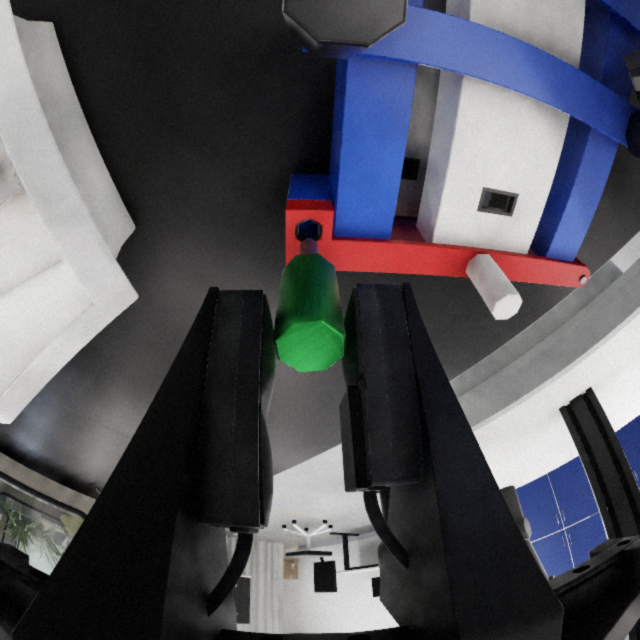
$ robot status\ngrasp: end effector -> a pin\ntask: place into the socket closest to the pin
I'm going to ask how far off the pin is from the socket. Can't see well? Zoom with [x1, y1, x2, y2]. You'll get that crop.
[240, 180, 340, 280]
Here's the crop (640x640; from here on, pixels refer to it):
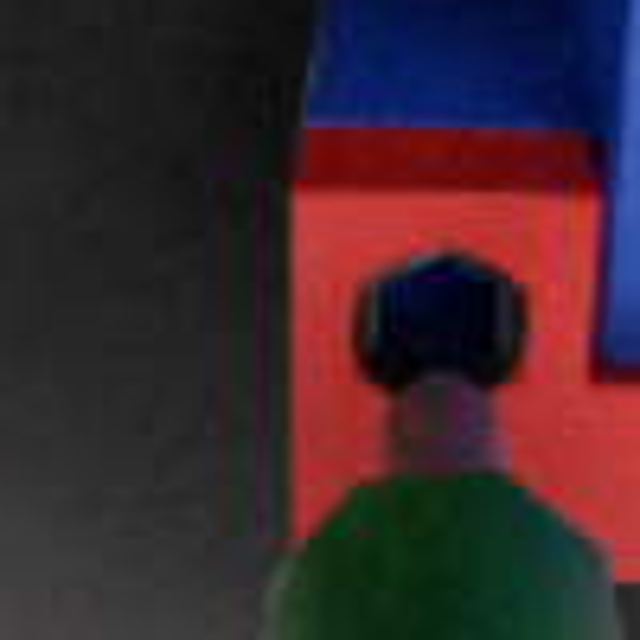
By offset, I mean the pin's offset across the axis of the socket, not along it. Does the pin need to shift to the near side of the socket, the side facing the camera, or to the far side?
near
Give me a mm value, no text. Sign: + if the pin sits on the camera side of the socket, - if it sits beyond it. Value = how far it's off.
-2.1
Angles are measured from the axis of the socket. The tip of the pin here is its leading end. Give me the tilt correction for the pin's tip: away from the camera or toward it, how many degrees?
Toward the camera, 5.3°
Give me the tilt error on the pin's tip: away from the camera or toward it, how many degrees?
Away from the camera, 5.3°
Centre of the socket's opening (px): [440, 331]
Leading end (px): [441, 393]
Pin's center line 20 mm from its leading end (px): [443, 571]
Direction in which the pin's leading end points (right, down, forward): [-0.03, -0.60, 0.80]
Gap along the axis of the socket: 3.1 mm
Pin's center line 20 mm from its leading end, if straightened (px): [443, 607]
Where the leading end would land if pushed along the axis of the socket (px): [441, 366]
